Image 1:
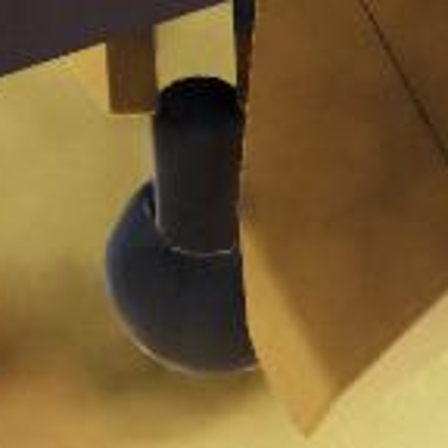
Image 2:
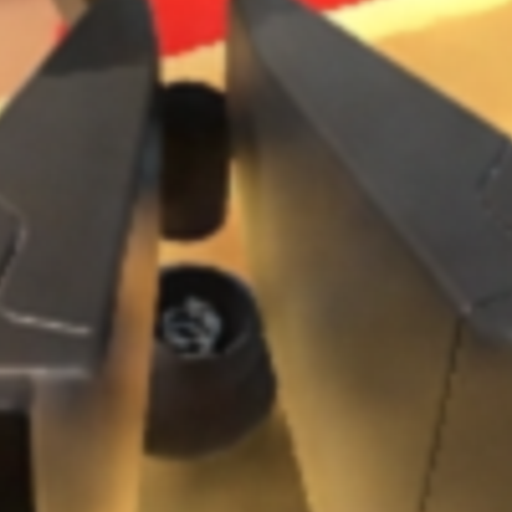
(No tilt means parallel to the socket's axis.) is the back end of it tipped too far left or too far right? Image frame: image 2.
left

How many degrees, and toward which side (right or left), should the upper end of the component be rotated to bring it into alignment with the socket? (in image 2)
5.4° to the right

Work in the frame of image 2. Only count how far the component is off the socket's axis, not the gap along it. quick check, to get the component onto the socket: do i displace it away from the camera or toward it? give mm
toward the camera, 8.6 mm

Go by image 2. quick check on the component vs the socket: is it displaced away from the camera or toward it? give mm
away from the camera, 8.6 mm

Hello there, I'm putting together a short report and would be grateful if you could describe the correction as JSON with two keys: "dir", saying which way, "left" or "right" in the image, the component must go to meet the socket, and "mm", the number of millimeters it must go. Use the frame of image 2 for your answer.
{"dir": "right", "mm": 2.5}
